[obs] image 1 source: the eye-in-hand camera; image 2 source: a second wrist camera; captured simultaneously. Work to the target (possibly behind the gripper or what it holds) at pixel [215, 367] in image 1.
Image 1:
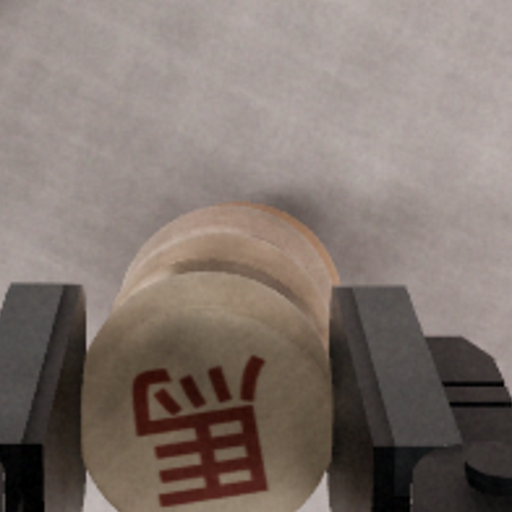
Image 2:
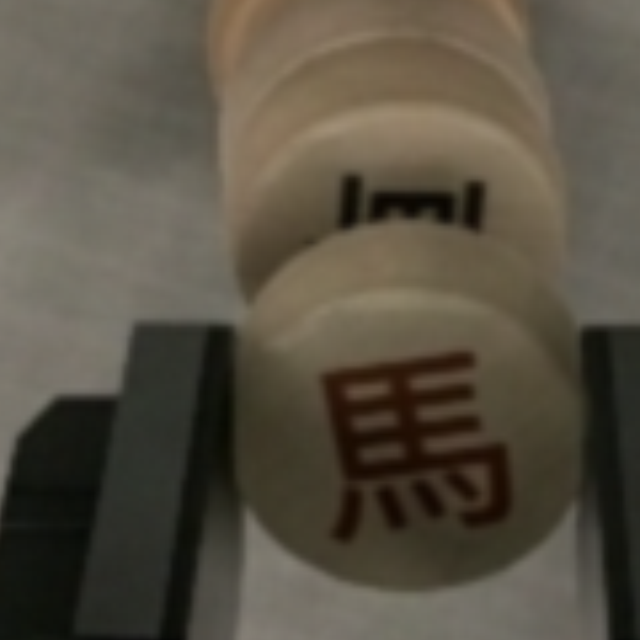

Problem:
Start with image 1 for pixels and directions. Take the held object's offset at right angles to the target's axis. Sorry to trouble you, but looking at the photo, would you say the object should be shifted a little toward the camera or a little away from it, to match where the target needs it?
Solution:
away
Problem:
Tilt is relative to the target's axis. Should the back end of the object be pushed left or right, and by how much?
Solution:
Left, 7°
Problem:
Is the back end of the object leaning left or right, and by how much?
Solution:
Right, 7°
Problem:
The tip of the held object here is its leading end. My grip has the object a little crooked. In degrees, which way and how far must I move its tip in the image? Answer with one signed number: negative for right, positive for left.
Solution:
-7°
